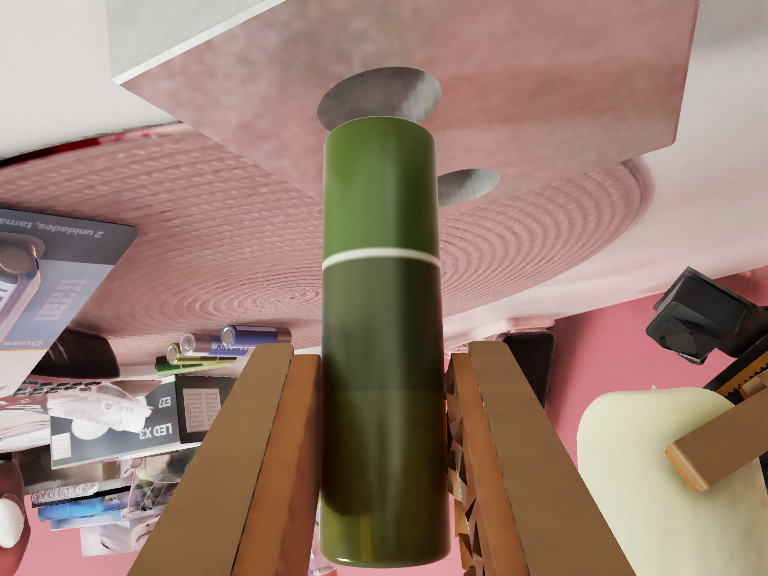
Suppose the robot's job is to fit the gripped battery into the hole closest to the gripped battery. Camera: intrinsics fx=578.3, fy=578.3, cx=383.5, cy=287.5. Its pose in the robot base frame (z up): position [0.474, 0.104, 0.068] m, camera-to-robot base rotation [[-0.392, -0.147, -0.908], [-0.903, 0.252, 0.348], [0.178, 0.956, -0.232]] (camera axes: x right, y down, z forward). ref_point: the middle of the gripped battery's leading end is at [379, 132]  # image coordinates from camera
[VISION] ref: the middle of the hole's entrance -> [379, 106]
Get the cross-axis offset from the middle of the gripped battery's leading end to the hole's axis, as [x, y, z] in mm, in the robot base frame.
[-0.2, -0.6, 0.0]
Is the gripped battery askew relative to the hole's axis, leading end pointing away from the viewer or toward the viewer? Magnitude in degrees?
1° away
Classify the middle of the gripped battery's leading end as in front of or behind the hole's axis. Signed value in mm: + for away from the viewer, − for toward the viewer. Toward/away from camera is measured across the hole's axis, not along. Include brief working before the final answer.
Leading end at [379, 132], hole at [379, 106]
Gap along the axis ≈ 3.7 mm
Pushed straight in, it lands at [374, 107]
Its miss has a component of 0.1 px away from the viewer
Scale that way ≈ 4.12 px/mm
Offset = 0.1 / 4.12 = 0.0 mm
Final answer: 0.0
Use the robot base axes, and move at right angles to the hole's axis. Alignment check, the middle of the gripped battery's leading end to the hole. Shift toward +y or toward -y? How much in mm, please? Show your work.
Move to the right ≈ 0.7 mm, along [-0.31, -0.95, 0.00]
Move away from the viewer ≈ 0.0 mm, along [-0.95, 0.31, 0.00]
y: 0.7 × -0.95 + 0.0 × 0.31 = -0.7 mm
Final answer: 0.7 mm -y
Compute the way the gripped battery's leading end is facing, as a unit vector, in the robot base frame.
[-0.07, -0.15, -0.99]
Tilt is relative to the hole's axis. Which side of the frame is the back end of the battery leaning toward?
Left
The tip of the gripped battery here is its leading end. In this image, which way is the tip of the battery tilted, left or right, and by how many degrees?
Right, 9 degrees
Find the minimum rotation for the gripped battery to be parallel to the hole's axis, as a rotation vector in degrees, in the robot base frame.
[9, -4, 0]
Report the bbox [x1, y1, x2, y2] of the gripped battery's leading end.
[328, 104, 431, 156]
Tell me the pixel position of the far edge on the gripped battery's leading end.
[384, 156]
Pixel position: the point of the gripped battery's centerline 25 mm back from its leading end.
[382, 325]
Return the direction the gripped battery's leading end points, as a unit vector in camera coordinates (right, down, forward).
[-0.01, -0.97, 0.24]
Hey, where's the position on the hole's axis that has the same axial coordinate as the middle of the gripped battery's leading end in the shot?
[384, 131]
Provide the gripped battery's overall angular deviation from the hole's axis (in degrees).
9
